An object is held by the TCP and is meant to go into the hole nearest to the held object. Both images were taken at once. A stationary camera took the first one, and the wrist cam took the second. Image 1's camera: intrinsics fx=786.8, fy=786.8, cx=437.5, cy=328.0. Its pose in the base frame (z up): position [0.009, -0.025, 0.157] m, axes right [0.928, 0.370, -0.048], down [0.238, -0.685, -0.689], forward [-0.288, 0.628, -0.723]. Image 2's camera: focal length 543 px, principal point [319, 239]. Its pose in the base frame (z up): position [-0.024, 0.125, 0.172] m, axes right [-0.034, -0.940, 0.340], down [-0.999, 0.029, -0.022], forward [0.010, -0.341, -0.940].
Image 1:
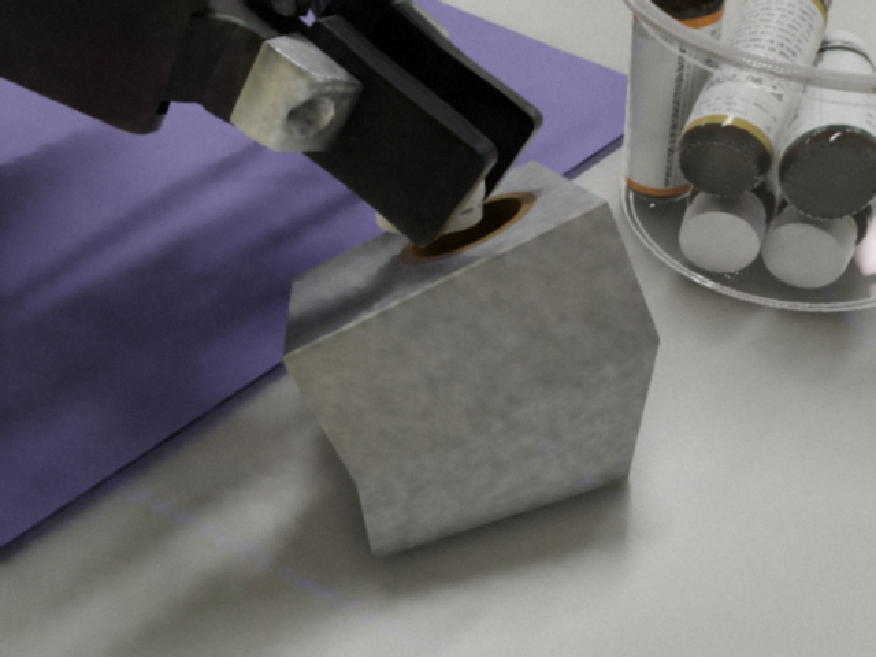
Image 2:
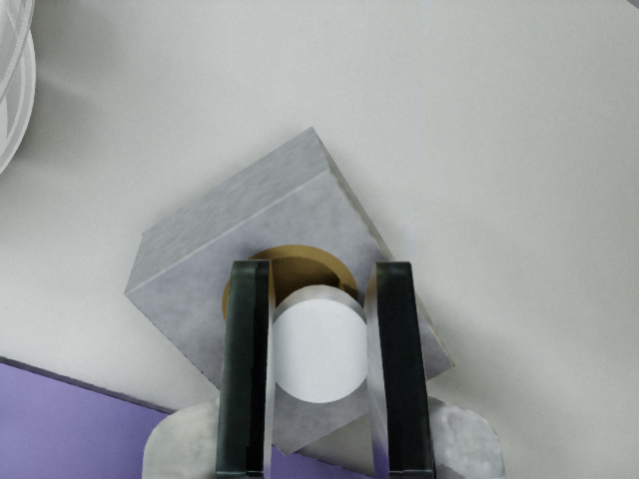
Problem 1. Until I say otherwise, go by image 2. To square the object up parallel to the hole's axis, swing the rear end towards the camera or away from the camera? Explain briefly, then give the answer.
Leading end at [319, 331]
10 mm back along its center line: [319, 346]
If it were straight, that would be at [325, 361]
The difference has a component of 14.0 px towards the camera
At about 3.87 px/mm, that's 14.0 / 3.87 = 3.6 mm
Its rear end leans asin(3.6 / 10) = 21° that way, so its leading end points away from the camera
So: away

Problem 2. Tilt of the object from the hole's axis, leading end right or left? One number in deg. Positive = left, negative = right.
-4

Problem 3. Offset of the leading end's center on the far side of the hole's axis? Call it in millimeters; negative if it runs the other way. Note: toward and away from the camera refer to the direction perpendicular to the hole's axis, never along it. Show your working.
Image 2: leading end at [319, 331], hole at [290, 304]
Image 1: leading end at [429, 219], hole at [466, 226]
Let g be the gap along the axis, d the offset away from image 2's camera, and s the offset to the right in image 2
s ≈ 5.1 mm
In image 2 it looks 6.6 mm out along the axis: 0.57 g + 0.82 d - 0.03 s = 6.6
In image 1 it looks 4.4 mm out along the axis: 0.96 g + 0.09 d - 0.25 s = 4.4
Solving: g = 5.5 mm, d = 4.4 mm
So: 4.4
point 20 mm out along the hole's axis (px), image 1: [424, 135]
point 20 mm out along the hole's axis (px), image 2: [299, 364]
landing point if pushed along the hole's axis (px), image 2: [316, 316]
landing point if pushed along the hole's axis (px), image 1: [441, 243]

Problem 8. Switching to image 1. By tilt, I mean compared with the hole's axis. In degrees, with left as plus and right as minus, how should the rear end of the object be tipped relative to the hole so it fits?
+21°

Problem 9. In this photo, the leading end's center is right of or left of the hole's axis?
left

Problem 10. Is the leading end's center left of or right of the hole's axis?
left
